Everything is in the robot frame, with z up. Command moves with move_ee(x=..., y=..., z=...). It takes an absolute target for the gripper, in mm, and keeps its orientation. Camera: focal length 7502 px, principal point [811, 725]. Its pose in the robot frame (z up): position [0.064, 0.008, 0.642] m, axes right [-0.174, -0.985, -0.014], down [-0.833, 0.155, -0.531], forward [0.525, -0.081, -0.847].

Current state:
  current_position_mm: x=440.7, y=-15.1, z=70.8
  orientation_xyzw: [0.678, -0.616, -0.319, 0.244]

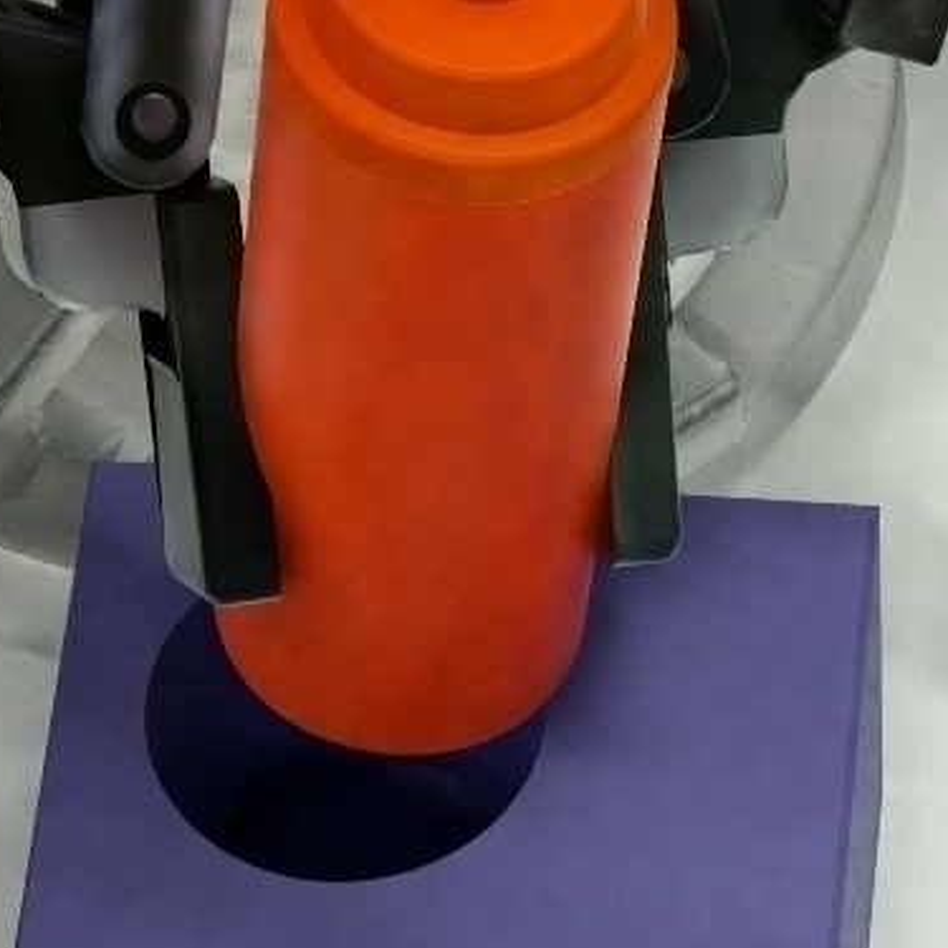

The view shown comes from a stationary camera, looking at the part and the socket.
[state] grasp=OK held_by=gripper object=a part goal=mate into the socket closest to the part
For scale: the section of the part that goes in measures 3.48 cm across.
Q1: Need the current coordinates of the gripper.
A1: x=440.7, y=-15.1, z=70.8
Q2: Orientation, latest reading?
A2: [0.678, -0.616, -0.319, 0.244]
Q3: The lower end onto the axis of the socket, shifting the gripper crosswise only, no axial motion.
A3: move_ee(x=432.4, y=-8.8, z=70.8)
